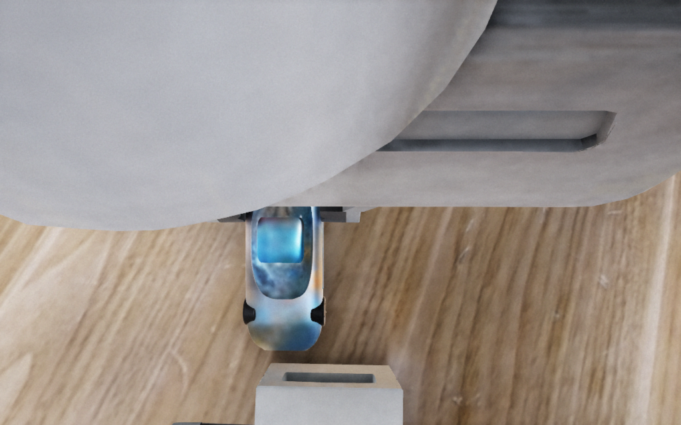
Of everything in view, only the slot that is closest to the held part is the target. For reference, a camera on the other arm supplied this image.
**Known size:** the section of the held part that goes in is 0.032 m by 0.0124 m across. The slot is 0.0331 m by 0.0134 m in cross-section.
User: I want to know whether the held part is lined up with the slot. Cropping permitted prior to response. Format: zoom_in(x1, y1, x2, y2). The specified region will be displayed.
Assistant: zoom_in(140, 130, 430, 420)
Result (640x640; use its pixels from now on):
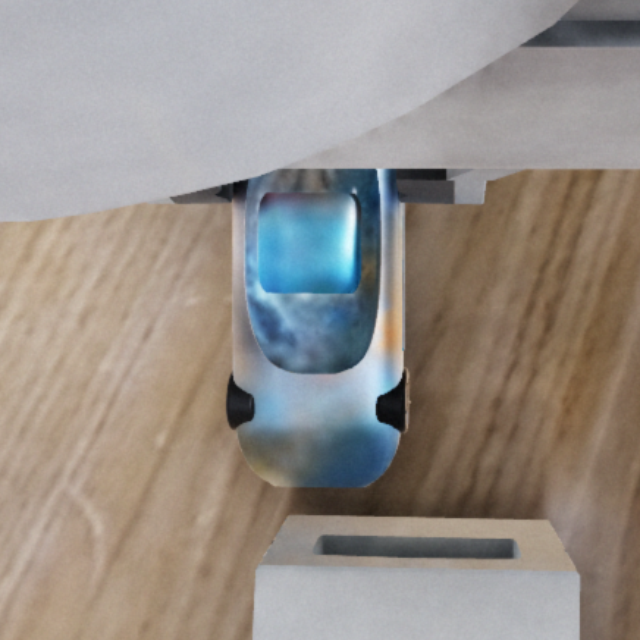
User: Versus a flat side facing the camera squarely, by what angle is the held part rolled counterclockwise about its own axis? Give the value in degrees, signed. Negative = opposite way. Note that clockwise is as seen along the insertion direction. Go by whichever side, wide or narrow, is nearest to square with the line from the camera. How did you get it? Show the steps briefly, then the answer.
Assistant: Across its leading end, its midline runs from [263, 485] to [376, 487]
Square to the camera, that would run from [261, 488] to [377, 484]
So it's rolled about 9° clockwise
Final answer: -9
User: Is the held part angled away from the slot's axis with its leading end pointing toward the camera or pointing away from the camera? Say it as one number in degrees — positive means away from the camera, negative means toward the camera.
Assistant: +7
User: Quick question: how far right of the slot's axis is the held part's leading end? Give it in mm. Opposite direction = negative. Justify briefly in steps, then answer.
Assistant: Leading end at [319, 486], slot at [417, 547]
Gap along the axis ≈ 5.8 mm
Pushed straight in, it lands at [318, 520]
Its miss has a component of 99.3 px left
Scale that way ≈ 5.9 px/mm
Offset = 99.3 / 5.9 = 16.8 mm
Final answer: -16.8
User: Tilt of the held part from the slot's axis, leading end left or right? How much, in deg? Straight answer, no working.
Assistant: right, 2 degrees
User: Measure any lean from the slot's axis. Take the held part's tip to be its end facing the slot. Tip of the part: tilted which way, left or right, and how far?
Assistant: 2° to the right
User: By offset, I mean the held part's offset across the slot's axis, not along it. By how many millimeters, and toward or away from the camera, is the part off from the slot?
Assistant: 18.1 mm away from the camera.
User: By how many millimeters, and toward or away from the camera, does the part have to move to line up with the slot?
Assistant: 18.1 mm toward the camera.
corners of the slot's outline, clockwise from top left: [319, 534], [515, 538], [523, 560], [310, 555]
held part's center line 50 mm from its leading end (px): [320, 207]
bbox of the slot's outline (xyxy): [310, 534, 523, 560]
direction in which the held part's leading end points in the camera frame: [0.00, 1.00, 0.01]
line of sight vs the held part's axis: 72 degrees
